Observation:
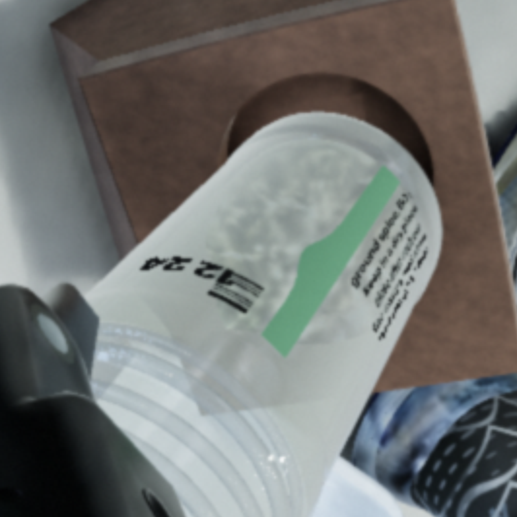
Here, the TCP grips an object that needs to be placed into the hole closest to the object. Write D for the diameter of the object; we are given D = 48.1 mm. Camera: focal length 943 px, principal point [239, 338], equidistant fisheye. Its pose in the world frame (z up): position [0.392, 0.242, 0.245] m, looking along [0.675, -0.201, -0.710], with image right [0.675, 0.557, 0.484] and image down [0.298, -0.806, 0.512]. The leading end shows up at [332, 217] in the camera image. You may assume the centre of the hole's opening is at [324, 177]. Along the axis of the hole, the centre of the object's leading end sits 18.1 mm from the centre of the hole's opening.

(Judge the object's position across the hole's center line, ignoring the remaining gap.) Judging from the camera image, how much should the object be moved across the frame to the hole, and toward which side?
4.2 mm toward the left
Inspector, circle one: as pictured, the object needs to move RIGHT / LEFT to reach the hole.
Left
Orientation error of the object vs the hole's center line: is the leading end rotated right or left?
Right
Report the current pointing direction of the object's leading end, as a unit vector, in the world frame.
[0.62, 0.49, -0.61]
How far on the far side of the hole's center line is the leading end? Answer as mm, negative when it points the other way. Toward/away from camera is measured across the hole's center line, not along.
0.6
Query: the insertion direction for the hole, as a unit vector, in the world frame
[0.54, 0.36, -0.76]
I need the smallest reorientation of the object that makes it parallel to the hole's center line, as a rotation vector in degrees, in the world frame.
[-9, 8, -3]
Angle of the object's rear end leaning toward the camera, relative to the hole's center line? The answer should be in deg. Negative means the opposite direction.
-5.4
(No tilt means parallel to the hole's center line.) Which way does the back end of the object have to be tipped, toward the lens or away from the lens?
Toward the lens
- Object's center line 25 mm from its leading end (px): [291, 272]
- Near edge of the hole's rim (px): [353, 77]
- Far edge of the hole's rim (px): [297, 269]
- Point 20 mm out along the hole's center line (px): [313, 212]
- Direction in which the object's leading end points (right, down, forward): [0.39, -0.52, 0.76]
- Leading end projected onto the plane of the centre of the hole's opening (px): [341, 185]
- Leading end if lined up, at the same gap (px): [314, 209]
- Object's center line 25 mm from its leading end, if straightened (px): [317, 271]
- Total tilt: 12.0°
